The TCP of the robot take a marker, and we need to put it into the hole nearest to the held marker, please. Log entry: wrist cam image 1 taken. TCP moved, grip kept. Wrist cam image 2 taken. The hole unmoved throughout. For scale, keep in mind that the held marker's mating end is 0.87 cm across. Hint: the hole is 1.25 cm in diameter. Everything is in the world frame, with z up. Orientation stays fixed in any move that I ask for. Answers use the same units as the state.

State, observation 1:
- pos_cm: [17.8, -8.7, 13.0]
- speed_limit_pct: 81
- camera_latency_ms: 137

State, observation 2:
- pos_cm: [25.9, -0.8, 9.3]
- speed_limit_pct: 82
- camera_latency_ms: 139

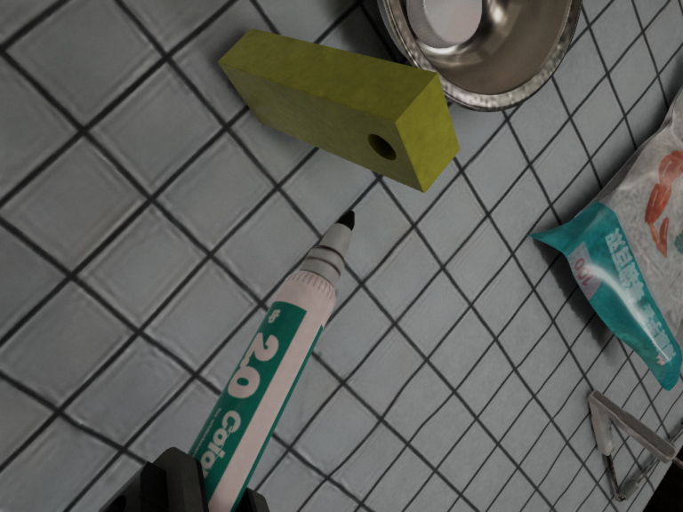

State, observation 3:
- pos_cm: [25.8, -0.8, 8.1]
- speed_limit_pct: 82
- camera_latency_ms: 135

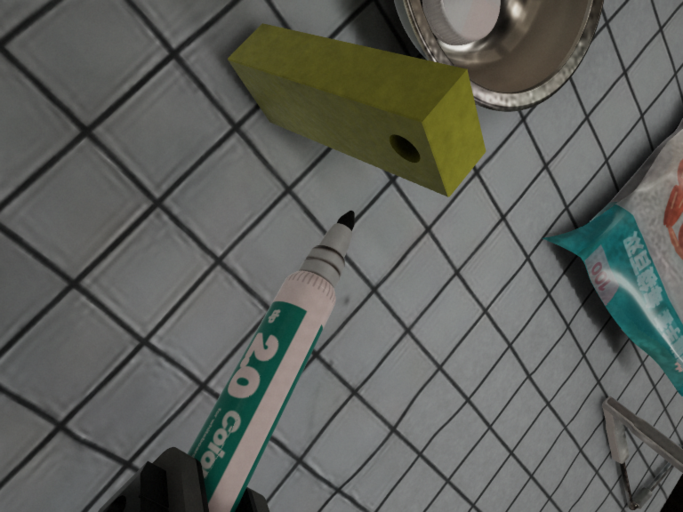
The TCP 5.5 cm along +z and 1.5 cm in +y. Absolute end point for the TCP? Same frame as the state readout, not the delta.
[25.8, 0.7, 13.6]
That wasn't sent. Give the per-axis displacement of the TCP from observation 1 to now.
[8.0, 7.9, -4.9]
